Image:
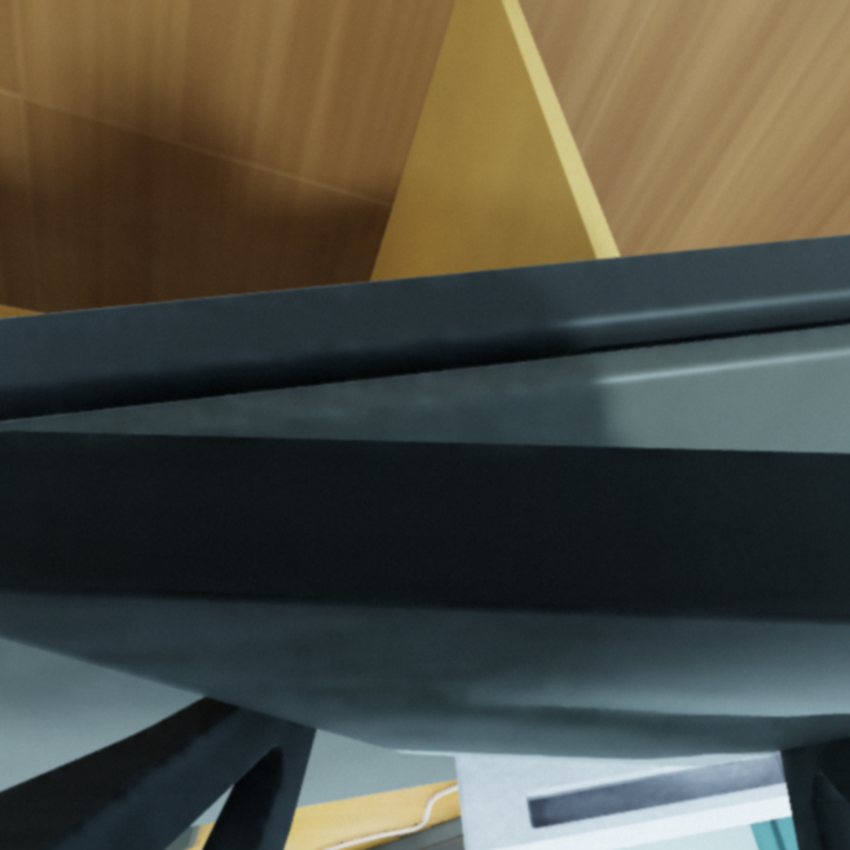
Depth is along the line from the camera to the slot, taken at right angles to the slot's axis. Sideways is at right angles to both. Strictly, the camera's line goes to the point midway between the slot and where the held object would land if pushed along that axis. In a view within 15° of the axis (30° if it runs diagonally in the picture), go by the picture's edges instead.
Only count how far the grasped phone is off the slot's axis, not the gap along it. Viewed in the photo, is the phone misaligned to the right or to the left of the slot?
Left

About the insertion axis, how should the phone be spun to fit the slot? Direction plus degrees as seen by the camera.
CCW 12°

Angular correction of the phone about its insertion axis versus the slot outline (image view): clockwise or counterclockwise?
counterclockwise

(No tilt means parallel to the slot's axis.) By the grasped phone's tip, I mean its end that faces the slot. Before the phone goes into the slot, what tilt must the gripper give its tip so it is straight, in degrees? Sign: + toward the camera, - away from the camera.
+14°

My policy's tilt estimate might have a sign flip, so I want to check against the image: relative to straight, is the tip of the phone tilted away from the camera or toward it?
The tip is tilted away from the camera.

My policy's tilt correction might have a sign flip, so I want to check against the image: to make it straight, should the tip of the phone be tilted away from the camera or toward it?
The tip should be tilted toward the camera.

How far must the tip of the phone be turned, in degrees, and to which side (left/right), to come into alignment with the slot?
4 degrees, right

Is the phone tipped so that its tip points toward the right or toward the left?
Its tip points toward the left.
